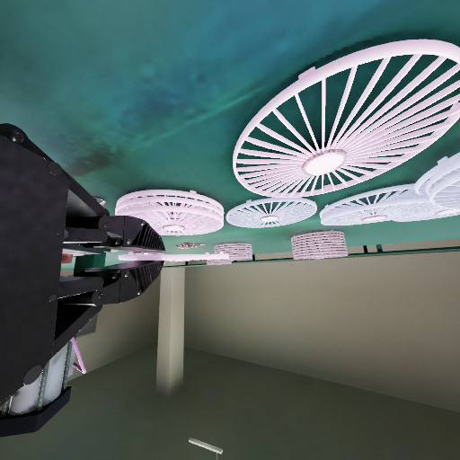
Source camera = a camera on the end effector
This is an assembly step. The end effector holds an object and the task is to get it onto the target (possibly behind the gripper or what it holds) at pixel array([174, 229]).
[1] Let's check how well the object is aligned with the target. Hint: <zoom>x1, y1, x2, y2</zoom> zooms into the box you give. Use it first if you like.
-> <zoom>110, 150, 250, 290</zoom>
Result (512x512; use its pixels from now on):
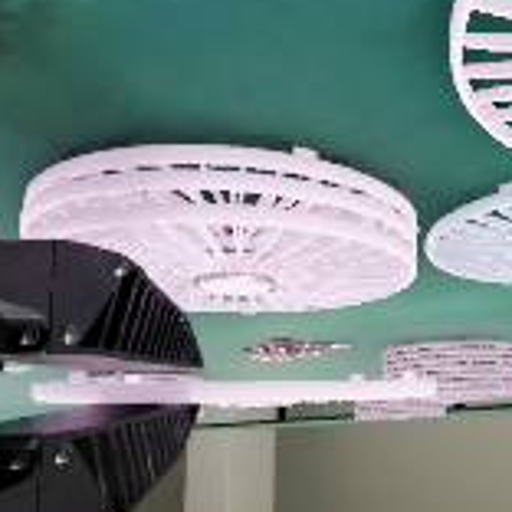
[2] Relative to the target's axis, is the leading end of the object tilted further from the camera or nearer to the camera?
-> nearer
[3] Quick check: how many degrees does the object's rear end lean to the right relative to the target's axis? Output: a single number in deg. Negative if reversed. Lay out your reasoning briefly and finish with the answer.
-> Leading end at (252, 373)
10 mm back along its center line: (251, 399)
If it were straight, that would be at (252, 399)
The difference has a component of 0.3 px to the left
At about 2.74 px/mm, that's 0.3 / 2.74 = 0.1 mm
Its rear end leans asin(0.1 / 10) = 1° that way, so its leading end points to the right
Final answer: -1
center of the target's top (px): (236, 288)
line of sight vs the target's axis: 77°
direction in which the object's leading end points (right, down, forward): [-0.01, -0.99, 0.14]
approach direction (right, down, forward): [-0.04, -0.97, 0.22]
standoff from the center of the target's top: 33.2 mm
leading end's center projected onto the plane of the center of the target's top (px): (254, 289)
